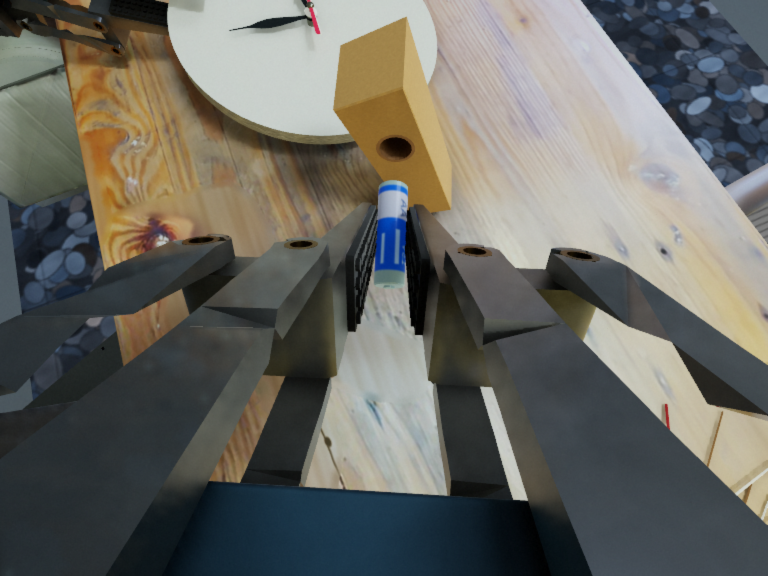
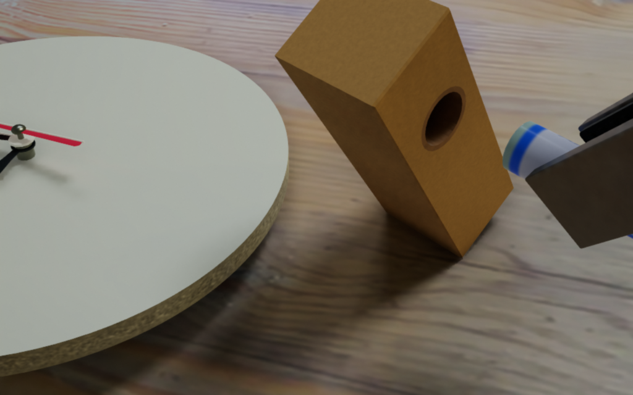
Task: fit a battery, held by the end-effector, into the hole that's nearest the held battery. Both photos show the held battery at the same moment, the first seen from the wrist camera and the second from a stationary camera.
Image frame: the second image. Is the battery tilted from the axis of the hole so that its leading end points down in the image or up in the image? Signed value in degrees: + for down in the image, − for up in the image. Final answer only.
-2

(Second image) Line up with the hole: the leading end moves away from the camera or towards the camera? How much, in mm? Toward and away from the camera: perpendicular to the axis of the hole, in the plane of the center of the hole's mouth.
away, 2.5 mm

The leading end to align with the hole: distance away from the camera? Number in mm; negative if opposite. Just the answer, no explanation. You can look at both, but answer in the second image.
2.5

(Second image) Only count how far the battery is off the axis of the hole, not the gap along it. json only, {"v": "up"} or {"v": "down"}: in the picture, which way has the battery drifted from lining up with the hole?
{"v": "up"}

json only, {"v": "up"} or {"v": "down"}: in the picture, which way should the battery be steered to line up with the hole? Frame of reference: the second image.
{"v": "down"}
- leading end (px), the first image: (393, 187)
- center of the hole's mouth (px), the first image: (395, 149)
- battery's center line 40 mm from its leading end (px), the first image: (389, 268)
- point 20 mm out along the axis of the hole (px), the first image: (393, 184)
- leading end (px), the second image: (516, 144)
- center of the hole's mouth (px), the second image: (444, 119)
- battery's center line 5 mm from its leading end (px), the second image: (533, 153)
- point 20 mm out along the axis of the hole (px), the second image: (503, 148)
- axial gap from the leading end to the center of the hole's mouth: 23.9 mm
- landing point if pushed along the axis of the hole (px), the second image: (444, 109)
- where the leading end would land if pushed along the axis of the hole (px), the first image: (395, 144)
